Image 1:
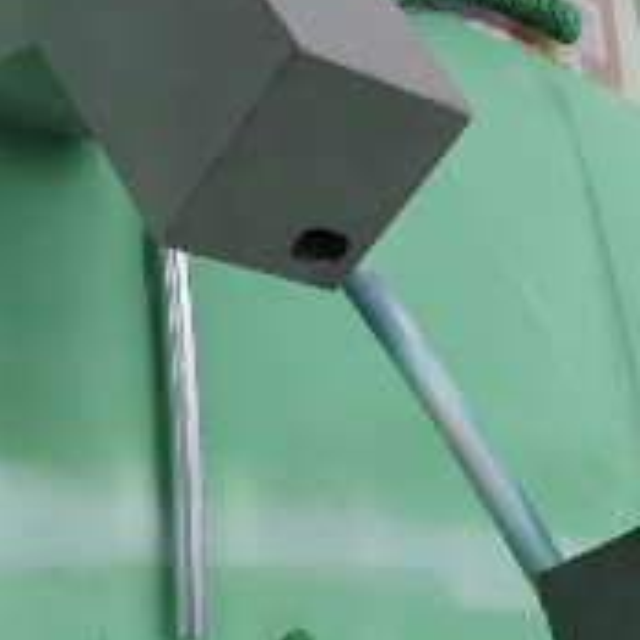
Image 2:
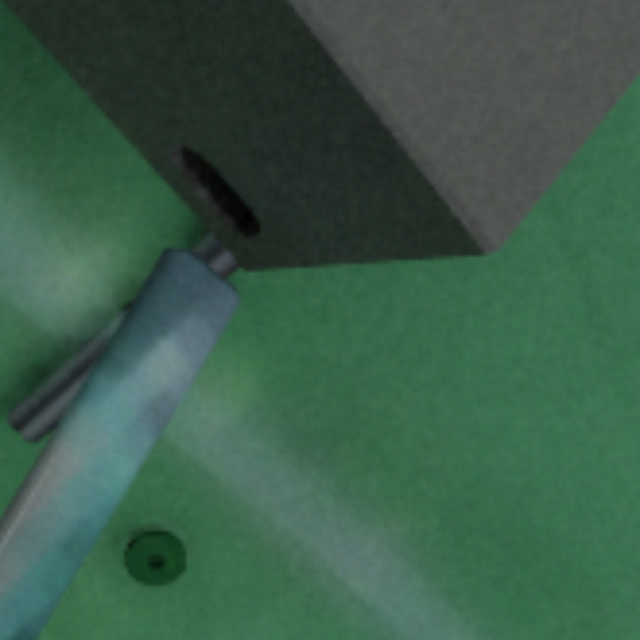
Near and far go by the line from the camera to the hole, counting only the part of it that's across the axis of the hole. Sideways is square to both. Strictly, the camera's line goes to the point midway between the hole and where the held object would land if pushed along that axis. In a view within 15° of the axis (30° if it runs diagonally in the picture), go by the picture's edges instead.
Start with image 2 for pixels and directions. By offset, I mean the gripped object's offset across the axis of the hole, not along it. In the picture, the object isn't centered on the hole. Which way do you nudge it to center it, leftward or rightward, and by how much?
Leftward, 4.0 mm

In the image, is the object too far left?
No

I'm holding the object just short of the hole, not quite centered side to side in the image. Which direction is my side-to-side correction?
Leftward.

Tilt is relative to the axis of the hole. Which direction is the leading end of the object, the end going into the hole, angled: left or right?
left

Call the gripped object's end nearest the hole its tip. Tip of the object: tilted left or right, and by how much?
Left by 8°

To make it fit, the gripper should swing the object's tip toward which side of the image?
Right
